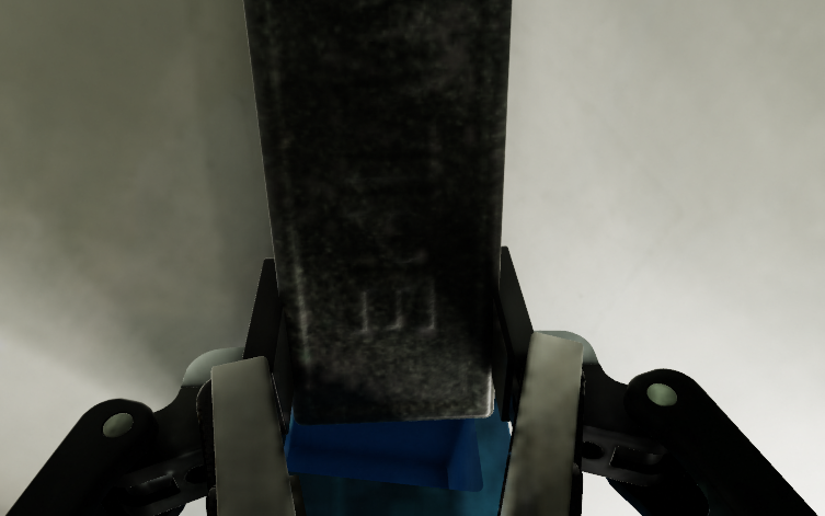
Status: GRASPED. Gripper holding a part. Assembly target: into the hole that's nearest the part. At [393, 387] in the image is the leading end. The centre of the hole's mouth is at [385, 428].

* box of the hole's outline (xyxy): [279, 373, 484, 493]
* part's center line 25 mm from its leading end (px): [390, 306]
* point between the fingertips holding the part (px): [388, 275]
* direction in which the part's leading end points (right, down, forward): [0.02, 0.92, 0.40]
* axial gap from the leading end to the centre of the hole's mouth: 10.7 mm
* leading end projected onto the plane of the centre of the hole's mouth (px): [386, 414]
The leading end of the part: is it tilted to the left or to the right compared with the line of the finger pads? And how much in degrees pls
left, 1°
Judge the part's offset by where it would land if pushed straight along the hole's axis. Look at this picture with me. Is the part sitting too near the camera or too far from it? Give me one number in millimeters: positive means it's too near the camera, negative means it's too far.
-5.2 mm
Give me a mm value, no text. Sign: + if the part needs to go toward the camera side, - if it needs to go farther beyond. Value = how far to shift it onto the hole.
5.2
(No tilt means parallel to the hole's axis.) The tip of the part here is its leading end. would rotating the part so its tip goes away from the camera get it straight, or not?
yes
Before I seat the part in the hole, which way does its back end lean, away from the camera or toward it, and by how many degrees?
Away from the camera, by 7 degrees.
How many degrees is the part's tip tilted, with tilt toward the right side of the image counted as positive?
13°
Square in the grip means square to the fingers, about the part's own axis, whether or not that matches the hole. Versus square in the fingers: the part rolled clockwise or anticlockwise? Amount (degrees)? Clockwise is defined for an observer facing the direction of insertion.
0°
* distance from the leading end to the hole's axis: 5.2 mm
